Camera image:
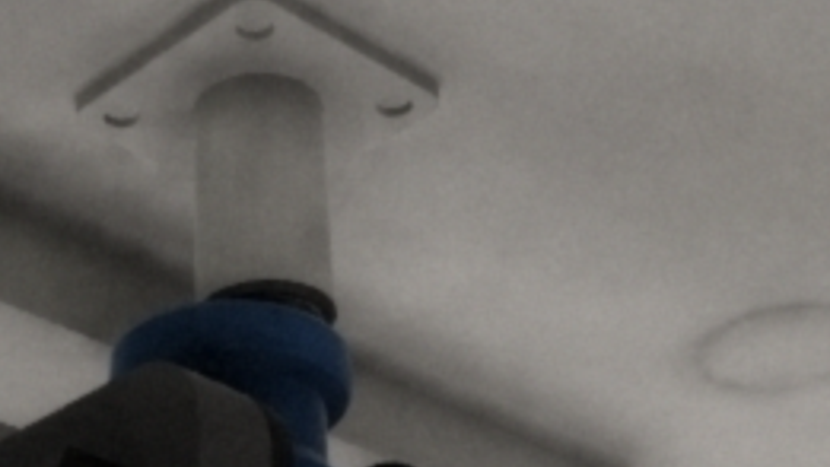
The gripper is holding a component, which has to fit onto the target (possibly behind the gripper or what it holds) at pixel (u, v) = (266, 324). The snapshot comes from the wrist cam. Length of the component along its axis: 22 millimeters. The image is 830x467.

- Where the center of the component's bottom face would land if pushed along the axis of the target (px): [230, 348]
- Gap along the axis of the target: 0.4 mm
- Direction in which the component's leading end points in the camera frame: [-0.04, -0.77, 0.64]
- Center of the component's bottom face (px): [230, 355]
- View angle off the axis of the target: 61°
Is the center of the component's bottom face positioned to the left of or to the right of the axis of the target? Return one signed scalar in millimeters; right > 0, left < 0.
-2.2
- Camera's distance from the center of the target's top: 11.7 cm
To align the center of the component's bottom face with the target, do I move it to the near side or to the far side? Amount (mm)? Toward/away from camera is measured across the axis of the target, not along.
2.8 mm to the near side
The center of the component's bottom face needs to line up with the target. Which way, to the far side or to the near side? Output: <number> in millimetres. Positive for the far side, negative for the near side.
-2.8
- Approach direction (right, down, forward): [-0.05, -0.77, 0.64]
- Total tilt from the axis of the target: 0°
